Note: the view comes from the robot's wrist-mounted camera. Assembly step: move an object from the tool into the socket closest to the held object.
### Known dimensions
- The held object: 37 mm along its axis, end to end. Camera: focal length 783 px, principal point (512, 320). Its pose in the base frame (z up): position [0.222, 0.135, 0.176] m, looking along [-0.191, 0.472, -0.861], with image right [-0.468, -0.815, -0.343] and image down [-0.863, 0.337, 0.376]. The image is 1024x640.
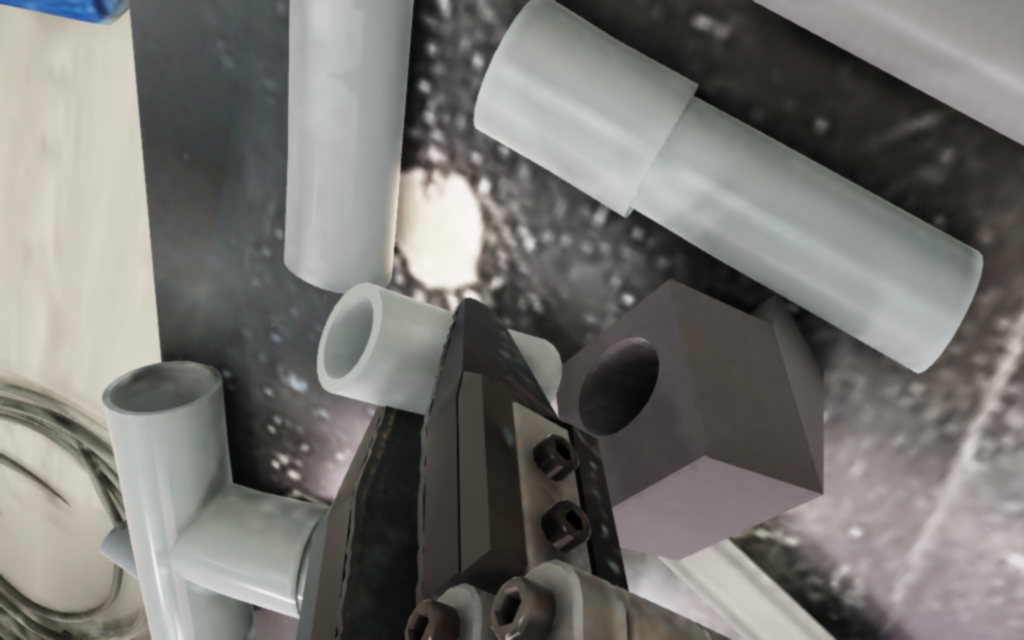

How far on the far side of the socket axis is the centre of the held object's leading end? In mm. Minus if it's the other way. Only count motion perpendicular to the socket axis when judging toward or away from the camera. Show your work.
Leading end at (519, 384), socket at (616, 386)
Gap along the axis ≈ 19.3 mm
Pushed straight in, it lands at (600, 410)
Its miss has a component of 7.3 px farther from the camera
Scale that way ≈ 3.08 px/mm
Offset = 7.3 / 3.08 = 2.4 mm
Answer: 2.4

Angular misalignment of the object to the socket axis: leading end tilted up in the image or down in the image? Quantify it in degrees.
2° up

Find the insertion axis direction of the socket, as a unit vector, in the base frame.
[-0.74, -0.35, -0.57]

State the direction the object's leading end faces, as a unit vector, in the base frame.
[-0.68, -0.20, -0.70]

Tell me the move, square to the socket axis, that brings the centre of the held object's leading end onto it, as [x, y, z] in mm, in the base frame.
[3.3, -4.9, -1.3]

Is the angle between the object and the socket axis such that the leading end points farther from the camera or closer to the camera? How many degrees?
12° farther

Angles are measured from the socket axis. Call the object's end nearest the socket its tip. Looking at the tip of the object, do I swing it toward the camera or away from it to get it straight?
Toward

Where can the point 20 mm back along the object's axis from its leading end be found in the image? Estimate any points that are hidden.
(434, 359)

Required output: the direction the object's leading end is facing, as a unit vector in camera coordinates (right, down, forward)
[0.72, 0.26, 0.64]

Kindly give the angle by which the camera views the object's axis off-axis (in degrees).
48

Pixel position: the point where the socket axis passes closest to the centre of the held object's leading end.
(535, 357)
